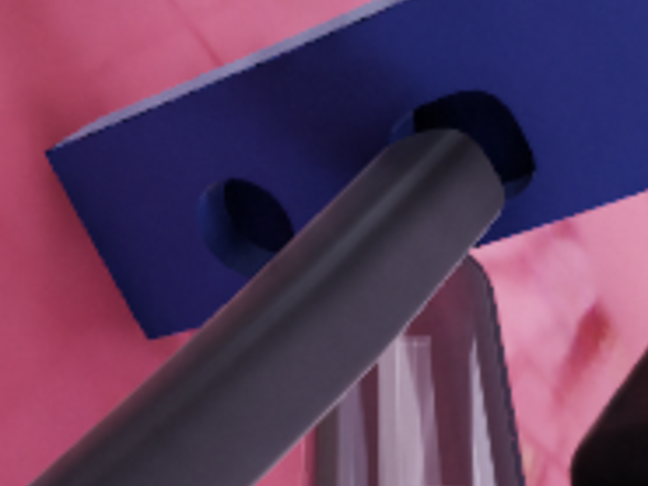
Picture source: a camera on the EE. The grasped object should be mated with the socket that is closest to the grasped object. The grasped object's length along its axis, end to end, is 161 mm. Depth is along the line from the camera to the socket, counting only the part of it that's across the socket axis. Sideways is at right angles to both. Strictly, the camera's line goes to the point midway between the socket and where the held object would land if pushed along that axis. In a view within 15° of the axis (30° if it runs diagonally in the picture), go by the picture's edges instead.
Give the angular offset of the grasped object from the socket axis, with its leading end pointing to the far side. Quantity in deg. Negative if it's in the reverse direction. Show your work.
If it were straight, the grasped object would be seen about 33° from end-on
It's seen about 42° from end-on
Its rear end leans 42 - 33 = 9° to the far side, so its leading end points to the near side
Answer: -9

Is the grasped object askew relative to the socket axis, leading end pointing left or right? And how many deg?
0°

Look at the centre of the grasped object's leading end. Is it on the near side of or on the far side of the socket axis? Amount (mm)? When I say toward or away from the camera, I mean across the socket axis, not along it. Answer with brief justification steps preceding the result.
Leading end at (442, 179), socket at (461, 154)
Gap along the axis ≈ 3.6 mm
Pushed straight in, it lands at (449, 171)
Its miss has a component of 20.5 px to the far side
Scale that way ≈ 4.48 px/mm
Offset = 20.5 / 4.48 = 4.6 mm
Answer: 4.6 mm to the far side
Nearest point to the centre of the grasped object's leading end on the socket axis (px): (454, 162)
